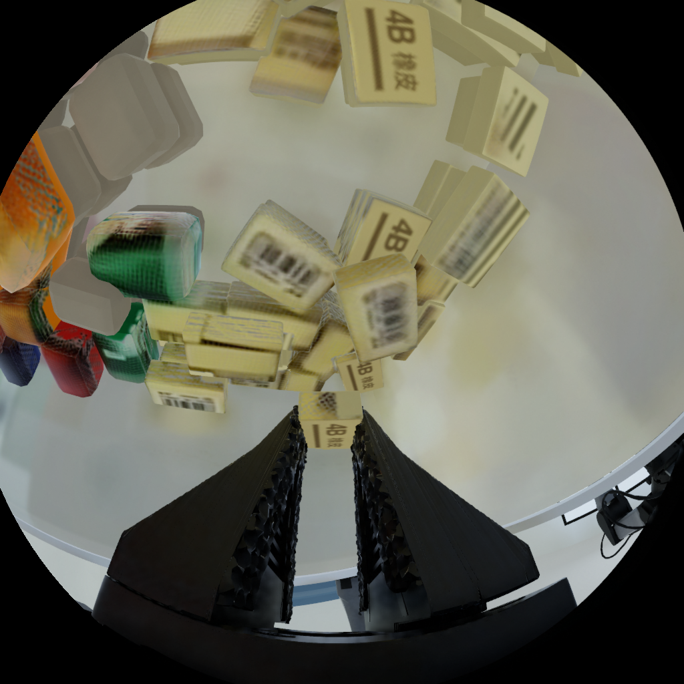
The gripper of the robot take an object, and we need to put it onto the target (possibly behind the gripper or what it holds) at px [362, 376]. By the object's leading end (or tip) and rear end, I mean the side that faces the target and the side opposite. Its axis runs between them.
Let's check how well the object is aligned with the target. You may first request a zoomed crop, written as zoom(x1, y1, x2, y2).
zoom(190, 240, 430, 480)
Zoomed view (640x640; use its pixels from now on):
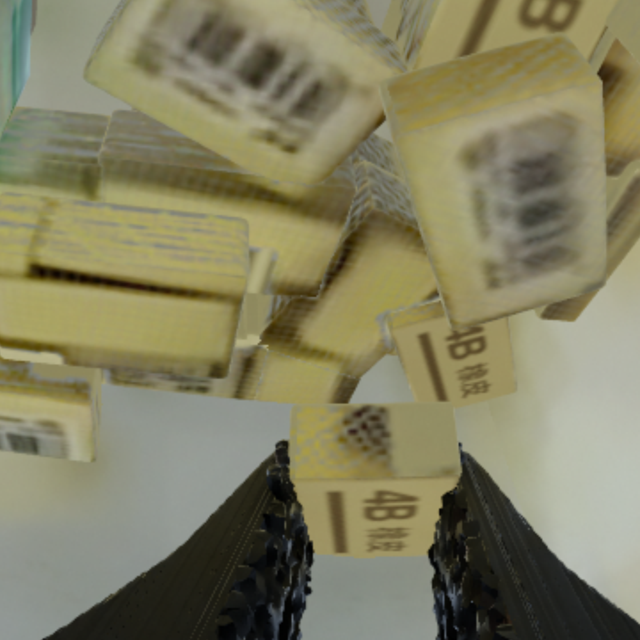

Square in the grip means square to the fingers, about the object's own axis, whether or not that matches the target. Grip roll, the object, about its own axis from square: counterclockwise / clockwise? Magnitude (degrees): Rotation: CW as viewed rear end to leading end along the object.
0 degrees

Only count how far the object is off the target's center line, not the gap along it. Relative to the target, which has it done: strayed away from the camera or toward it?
toward

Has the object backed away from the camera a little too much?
No

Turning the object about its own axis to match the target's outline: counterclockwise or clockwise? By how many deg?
counterclockwise, 14 degrees

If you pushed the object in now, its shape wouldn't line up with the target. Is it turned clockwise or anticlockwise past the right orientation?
It's turned clockwise past it.

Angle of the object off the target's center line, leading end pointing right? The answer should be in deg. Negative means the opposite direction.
+7

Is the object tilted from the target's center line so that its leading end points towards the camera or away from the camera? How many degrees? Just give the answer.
towards, 1 degree

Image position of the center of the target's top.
(460, 365)

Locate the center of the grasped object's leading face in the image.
(371, 455)

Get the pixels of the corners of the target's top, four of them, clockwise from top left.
(386, 329), (508, 296), (519, 393), (420, 420)

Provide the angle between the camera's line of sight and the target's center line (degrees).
56 degrees

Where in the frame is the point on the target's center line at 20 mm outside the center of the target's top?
(489, 473)

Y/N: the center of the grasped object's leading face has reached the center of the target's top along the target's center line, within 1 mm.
no

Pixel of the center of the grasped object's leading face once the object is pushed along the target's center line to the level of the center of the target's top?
(358, 379)

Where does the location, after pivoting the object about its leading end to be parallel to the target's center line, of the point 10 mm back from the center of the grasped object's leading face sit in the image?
(382, 516)
